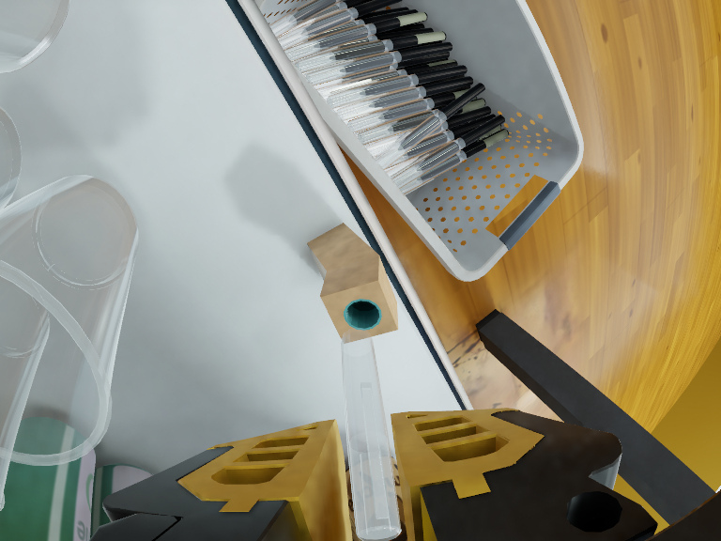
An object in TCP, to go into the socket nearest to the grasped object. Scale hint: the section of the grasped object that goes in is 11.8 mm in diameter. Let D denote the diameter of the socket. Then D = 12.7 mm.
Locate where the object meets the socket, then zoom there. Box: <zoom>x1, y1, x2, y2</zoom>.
<zoom>300, 260, 490, 450</zoom>
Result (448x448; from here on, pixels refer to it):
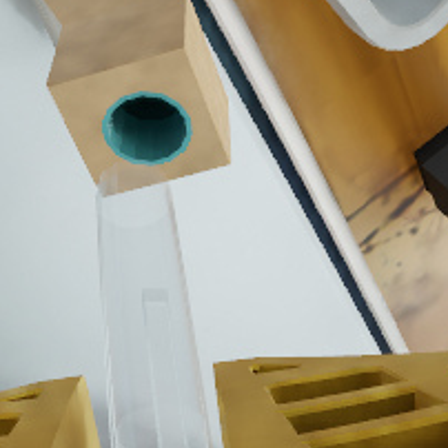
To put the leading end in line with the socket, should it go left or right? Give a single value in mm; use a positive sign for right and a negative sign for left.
1
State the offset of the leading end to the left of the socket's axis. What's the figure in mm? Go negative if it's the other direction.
1
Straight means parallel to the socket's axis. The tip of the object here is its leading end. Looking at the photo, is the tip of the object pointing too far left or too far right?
It's pointing too far left.
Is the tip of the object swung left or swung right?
It's swung left.
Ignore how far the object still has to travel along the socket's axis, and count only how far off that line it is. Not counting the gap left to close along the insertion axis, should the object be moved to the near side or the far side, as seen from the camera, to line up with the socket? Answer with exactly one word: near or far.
near
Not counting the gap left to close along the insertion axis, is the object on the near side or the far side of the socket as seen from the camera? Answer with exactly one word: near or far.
far
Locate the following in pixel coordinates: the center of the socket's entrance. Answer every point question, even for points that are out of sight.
(147, 129)
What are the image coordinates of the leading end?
(132, 186)
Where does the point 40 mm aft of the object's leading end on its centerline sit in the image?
(156, 396)
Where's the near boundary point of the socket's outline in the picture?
(150, 96)
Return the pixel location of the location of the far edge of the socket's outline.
(144, 161)
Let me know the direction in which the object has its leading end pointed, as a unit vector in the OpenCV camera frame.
[-0.08, -0.48, 0.87]
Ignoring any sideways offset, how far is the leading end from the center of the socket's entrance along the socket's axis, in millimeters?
10 mm
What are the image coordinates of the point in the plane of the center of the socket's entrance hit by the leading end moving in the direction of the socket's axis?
(136, 149)
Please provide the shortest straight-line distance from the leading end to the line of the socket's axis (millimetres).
4 mm
